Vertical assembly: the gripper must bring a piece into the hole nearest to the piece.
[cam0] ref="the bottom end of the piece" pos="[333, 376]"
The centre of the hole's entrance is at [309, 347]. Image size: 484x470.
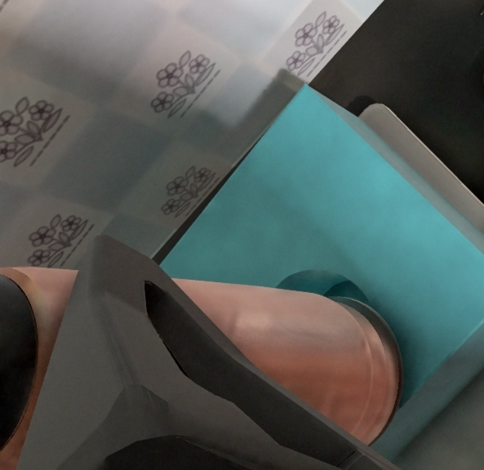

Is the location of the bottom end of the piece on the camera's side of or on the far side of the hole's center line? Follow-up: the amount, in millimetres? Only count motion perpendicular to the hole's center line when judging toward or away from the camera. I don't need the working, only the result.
Camera's side, 11.3 mm

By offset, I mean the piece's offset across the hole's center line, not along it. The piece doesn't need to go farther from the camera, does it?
Yes, it does.
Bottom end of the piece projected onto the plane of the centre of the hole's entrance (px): [342, 376]

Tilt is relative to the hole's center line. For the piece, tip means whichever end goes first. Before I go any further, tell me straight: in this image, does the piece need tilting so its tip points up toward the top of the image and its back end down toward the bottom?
Yes

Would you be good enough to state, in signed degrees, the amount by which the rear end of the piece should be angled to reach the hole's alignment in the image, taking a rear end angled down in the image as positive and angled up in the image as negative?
+2°
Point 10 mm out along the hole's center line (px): [293, 346]

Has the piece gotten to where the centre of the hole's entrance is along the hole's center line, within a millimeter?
No
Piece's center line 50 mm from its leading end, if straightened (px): [235, 380]
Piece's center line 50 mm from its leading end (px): [225, 373]

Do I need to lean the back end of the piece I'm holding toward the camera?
Yes.
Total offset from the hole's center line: 14.3 mm
